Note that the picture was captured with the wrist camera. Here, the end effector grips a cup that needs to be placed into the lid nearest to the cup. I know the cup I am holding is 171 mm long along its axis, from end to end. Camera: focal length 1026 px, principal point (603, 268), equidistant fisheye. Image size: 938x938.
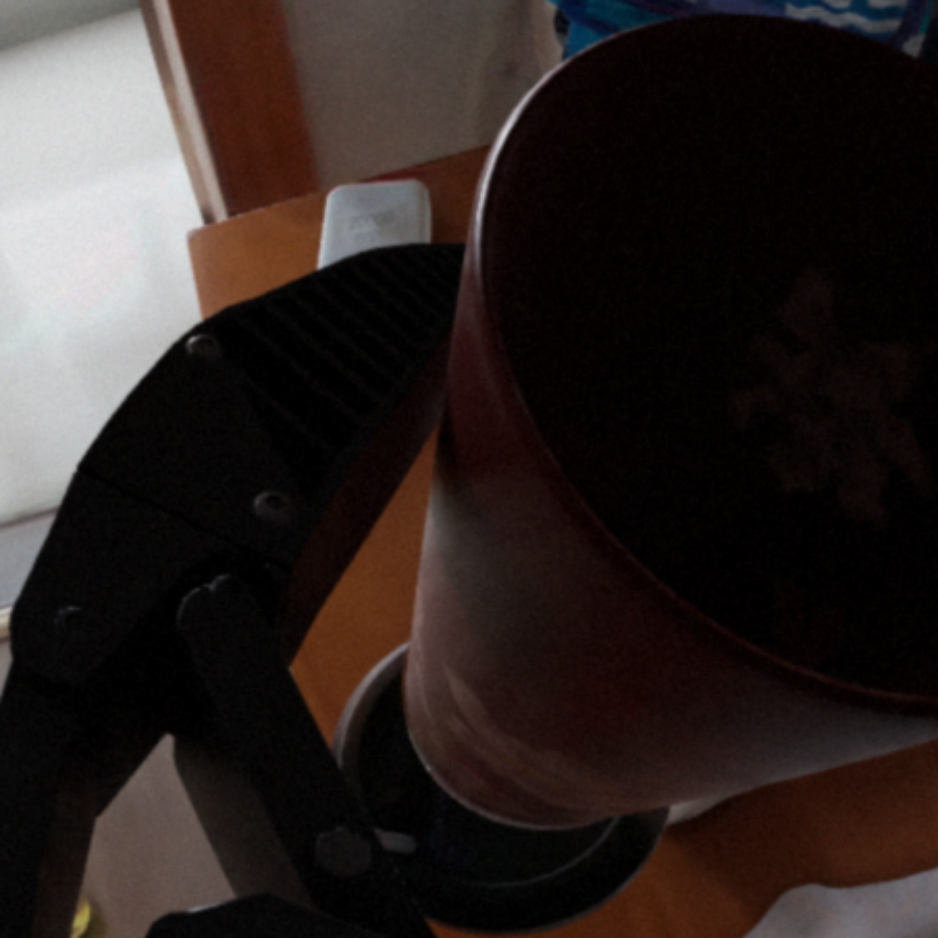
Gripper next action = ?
Tilt the cup's back end 13° to the left and 14° away from the viewer, pivoting on its bottom. Move the cup 12.6 mm to the left and 3.9 mm toward the viewer. Then slide it straight in.
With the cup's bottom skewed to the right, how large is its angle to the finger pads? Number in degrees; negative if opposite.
0
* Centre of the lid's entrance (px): (496, 754)
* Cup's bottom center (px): (536, 699)
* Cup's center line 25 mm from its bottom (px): (560, 674)
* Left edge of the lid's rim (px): (359, 776)
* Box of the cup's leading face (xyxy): [402, 576, 664, 829]
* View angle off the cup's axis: 18°
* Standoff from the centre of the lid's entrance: 21.1 mm
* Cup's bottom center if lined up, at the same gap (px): (487, 723)
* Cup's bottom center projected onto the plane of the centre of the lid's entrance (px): (541, 731)
